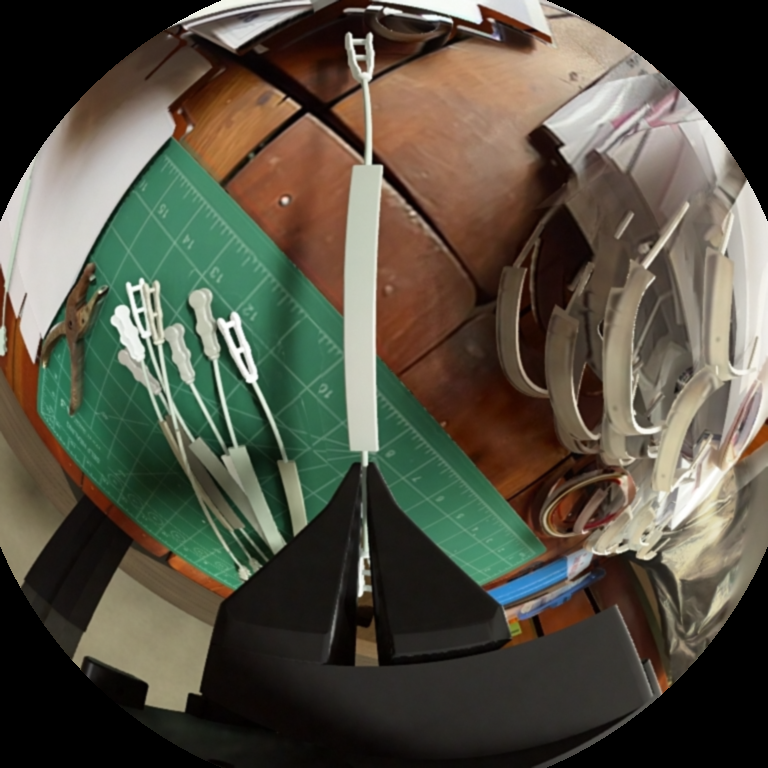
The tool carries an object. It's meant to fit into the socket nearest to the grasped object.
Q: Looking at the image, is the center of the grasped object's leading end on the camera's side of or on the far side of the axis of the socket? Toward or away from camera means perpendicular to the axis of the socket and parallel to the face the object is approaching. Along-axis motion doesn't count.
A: far side
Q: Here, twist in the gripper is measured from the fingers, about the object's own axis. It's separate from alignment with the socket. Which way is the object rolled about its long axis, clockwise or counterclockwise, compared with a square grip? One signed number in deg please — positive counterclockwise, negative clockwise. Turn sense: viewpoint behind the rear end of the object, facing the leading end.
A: -12
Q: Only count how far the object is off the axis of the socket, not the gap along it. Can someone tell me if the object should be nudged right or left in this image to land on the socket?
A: It should be nudged left.
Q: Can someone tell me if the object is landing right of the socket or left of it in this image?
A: It's landing right of it.
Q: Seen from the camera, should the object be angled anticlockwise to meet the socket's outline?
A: No
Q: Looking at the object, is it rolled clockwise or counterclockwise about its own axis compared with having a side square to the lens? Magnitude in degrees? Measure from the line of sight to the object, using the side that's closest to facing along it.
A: 16° clockwise
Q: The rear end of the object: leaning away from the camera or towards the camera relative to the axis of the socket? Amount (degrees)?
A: 12° away
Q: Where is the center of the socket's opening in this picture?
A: [361, 614]
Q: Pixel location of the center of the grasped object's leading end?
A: [369, 593]
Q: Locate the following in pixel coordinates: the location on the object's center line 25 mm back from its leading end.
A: [365, 561]
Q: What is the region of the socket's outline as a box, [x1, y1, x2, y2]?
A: [345, 601, 376, 628]
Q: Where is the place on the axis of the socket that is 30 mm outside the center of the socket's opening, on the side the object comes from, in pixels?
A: [356, 594]
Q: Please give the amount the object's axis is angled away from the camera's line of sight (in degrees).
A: 36
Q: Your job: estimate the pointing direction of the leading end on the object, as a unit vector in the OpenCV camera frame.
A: [0.03, 0.98, 0.22]
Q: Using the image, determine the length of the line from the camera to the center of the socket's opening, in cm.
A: 16.8 cm
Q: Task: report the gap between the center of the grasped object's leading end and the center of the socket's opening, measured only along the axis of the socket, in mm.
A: 17
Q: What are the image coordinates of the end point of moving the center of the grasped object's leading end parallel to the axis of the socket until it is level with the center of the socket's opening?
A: [370, 604]
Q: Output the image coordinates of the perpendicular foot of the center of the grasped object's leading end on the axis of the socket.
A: [358, 604]
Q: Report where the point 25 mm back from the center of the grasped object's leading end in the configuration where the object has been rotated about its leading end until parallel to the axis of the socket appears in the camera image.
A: [366, 570]
